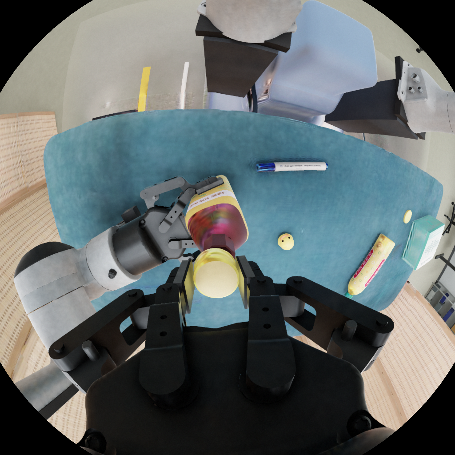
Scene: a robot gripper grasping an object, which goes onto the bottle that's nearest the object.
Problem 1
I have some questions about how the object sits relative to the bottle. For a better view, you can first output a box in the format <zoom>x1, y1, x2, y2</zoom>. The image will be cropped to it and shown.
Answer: <zoom>170, 230, 270, 330</zoom>
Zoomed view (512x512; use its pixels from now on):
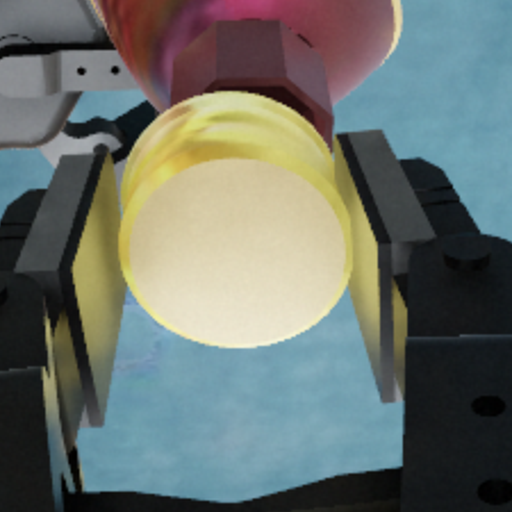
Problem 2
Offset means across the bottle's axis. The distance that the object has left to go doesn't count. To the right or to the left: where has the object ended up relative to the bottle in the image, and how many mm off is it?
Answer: To the left, 4 mm
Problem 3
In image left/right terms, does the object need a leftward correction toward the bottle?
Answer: No
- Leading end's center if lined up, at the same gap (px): [253, 176]
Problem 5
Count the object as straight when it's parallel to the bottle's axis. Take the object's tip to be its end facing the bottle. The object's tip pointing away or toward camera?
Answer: away
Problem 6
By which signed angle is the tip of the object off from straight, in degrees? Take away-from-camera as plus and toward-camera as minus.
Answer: +17°
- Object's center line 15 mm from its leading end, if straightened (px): [232, 258]
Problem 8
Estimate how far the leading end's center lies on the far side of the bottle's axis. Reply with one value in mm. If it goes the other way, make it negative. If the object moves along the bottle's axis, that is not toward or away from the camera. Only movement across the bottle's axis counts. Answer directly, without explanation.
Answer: 3
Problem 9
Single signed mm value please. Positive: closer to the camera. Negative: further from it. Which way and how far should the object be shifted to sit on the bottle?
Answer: 3
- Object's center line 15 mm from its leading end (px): [232, 232]
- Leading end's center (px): [230, 192]
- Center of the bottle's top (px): [251, 147]
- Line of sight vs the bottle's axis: 36°
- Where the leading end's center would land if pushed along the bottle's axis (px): [229, 163]
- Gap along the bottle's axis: 8 mm
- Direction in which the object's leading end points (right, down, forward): [-0.08, -0.16, 0.98]
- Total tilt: 17°
